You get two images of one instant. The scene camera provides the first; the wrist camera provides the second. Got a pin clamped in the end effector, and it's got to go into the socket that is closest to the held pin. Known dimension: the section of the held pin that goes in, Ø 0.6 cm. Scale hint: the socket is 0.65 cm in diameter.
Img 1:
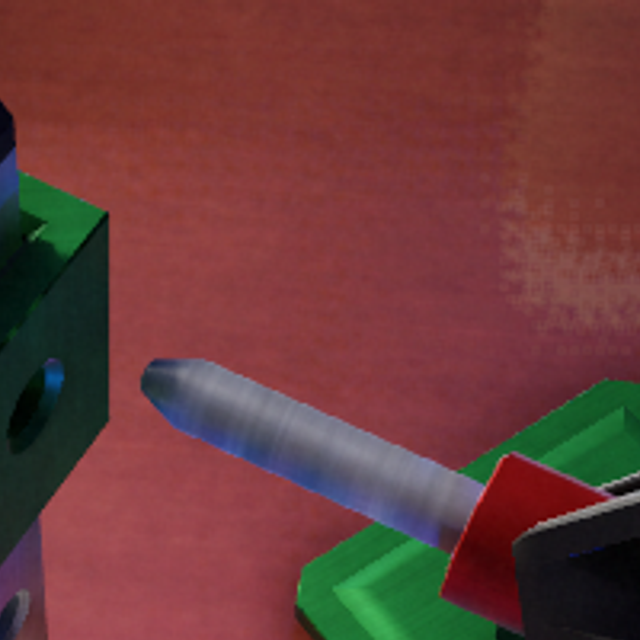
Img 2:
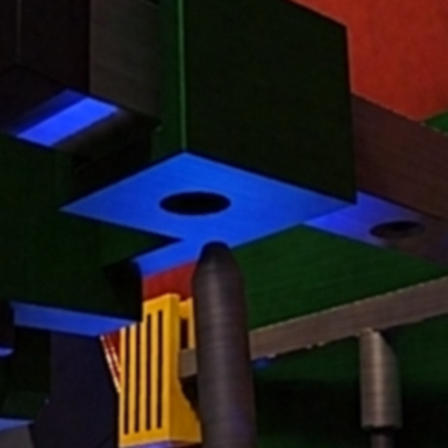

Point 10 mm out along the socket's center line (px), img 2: (197, 283)
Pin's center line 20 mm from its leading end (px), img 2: (227, 419)
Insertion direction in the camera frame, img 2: [-0.04, -0.97, 0.22]
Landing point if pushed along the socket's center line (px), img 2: (213, 184)
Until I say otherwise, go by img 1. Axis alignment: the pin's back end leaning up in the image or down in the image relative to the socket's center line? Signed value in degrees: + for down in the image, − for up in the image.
-2
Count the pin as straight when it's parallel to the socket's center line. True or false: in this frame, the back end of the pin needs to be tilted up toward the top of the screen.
False
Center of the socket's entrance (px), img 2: (194, 202)
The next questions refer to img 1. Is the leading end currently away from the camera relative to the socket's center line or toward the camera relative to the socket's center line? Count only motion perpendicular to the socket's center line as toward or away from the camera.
Away
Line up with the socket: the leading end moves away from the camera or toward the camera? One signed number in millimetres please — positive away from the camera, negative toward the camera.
-1.1
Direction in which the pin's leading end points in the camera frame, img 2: [-0.07, -0.97, 0.24]
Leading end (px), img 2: (215, 243)
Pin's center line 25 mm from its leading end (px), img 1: (427, 501)
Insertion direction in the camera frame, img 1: [-0.86, -0.45, 0.24]
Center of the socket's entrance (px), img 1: (32, 406)
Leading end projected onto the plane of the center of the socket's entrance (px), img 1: (70, 337)
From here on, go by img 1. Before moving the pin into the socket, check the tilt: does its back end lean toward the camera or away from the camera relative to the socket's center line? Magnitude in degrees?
Away, 2 degrees
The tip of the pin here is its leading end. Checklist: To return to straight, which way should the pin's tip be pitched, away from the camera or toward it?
The tip should be pitched 2° away from the camera.
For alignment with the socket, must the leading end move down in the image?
Yes
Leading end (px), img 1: (145, 373)
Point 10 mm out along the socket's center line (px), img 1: (137, 458)
